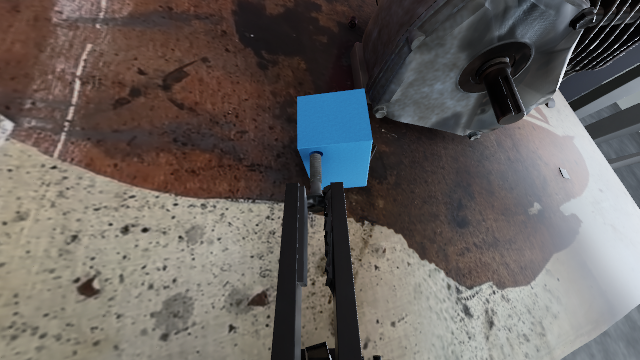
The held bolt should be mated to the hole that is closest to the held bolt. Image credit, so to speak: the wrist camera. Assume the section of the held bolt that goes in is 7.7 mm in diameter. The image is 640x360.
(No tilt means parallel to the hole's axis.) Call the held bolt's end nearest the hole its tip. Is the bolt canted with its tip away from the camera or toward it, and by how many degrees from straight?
Tip away from the camera, 4°
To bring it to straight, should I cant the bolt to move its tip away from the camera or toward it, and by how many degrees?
Tip toward the camera, 4°
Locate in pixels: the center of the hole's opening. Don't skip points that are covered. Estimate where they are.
[316, 154]
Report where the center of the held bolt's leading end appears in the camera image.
[315, 156]
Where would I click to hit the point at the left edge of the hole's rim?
[308, 154]
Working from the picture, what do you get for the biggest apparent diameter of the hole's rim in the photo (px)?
15 px
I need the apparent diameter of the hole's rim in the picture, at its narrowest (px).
7 px
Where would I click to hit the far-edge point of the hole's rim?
[316, 158]
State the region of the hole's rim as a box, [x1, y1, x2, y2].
[308, 150, 323, 158]
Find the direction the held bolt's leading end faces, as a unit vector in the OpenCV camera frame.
[-0.02, -0.88, 0.47]
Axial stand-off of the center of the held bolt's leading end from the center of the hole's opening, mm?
1.8 mm
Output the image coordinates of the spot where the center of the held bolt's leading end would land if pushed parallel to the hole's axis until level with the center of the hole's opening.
[315, 154]
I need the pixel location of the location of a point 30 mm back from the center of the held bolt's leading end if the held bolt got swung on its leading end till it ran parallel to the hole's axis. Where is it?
[317, 199]
